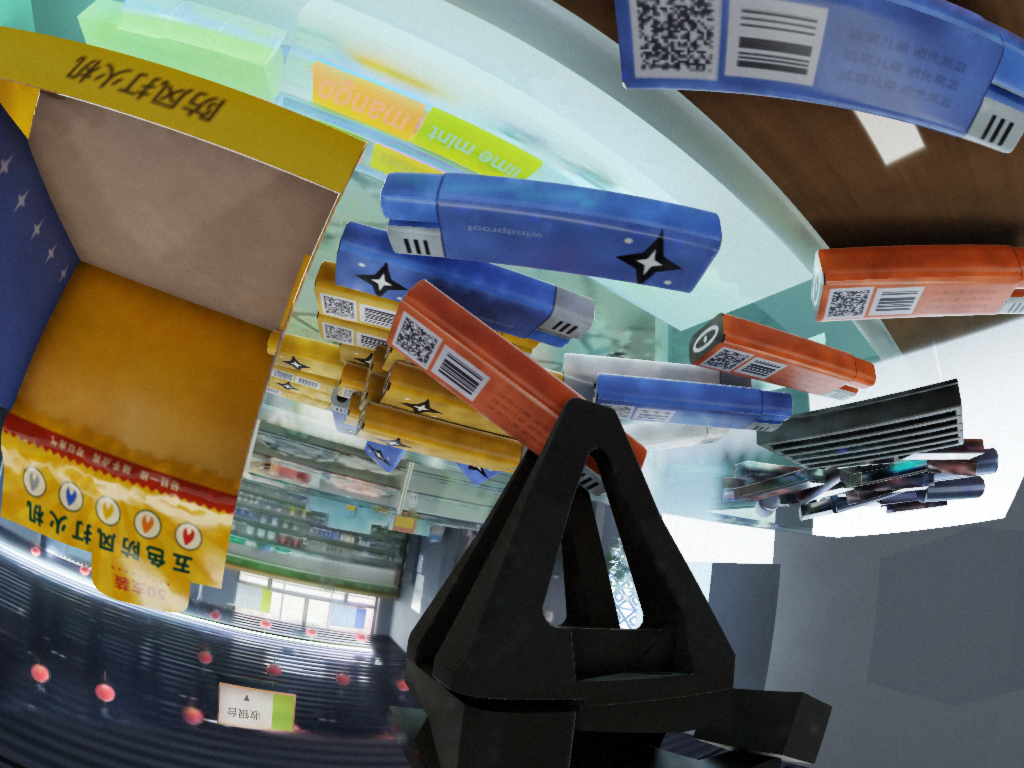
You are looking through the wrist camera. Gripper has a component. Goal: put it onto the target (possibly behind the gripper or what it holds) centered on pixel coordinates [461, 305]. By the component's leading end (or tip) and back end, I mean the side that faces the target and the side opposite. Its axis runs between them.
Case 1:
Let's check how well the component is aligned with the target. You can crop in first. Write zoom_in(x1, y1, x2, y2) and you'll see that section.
zoom_in(130, 50, 730, 650)
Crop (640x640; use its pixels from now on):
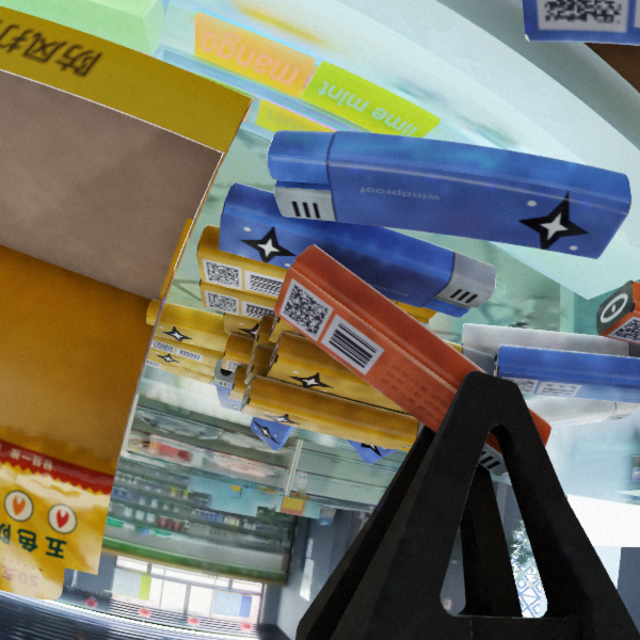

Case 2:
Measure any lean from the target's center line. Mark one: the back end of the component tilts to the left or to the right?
left

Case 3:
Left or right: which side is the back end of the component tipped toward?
Left

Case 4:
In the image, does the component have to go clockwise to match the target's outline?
Yes.

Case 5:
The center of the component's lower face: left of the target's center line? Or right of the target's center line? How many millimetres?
Right, 23.2 mm

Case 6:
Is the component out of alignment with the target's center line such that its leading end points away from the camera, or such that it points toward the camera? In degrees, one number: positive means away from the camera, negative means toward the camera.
+20

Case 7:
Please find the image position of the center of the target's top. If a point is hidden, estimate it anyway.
[353, 272]

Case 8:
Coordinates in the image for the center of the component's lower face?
[420, 353]

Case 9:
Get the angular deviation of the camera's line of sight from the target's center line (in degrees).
62 degrees

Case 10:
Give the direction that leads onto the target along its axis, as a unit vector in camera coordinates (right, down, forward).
[0.14, -0.93, 0.34]

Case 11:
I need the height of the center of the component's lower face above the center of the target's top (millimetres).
21.0 mm

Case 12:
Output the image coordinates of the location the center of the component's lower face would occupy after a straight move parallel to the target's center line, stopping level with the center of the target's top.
[430, 288]

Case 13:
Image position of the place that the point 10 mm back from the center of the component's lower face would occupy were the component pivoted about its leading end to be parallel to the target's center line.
[416, 387]
